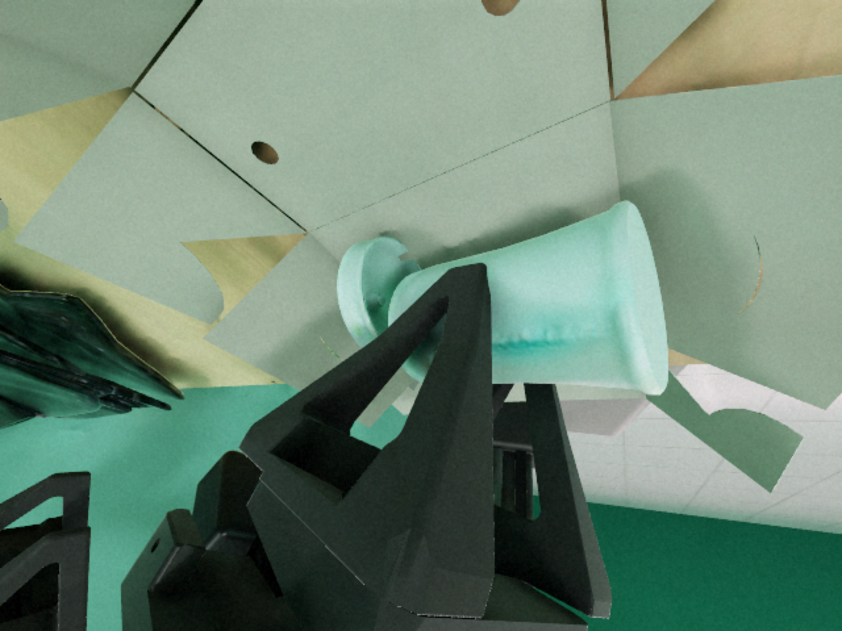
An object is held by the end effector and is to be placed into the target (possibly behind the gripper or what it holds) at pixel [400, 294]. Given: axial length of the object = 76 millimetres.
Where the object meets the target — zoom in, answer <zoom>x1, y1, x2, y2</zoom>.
<zoom>290, 140, 710, 560</zoom>
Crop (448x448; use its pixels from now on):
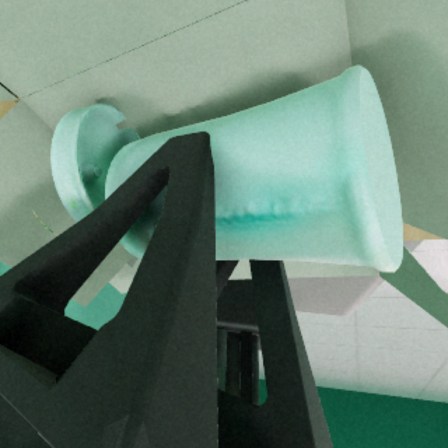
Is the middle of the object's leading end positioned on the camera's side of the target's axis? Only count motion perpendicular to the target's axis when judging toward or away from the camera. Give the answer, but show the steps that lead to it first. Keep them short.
Leading end at (149, 199), target at (118, 165)
Gap along the axis ≈ 9.8 mm
Pushed straight in, it lands at (129, 203)
Its miss has a component of 3.4 px away from the camera
Scale that way ≈ 1.33 px/mm
Offset = 3.4 / 1.33 = 2.6 mm
=> No
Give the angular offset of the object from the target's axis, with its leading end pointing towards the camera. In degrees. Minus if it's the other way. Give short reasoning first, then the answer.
If it were straight, the object would be seen about 61° from end-on
It's seen about 49° from end-on
Its tail end leans 61 - 49 = 12° towards the camera, so its leading end points away from the camera
=> -12
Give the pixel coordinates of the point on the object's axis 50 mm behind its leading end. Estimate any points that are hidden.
(276, 181)
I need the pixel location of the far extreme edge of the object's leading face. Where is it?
(183, 190)
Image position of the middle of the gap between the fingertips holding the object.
(225, 178)
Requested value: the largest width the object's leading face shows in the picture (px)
120 px
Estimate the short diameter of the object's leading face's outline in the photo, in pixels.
79 px
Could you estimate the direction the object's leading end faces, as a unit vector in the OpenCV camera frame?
[-0.73, 0.13, 0.67]
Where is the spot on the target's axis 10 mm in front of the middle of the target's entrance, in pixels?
(139, 160)
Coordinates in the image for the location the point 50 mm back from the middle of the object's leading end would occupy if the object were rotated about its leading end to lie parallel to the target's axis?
(284, 177)
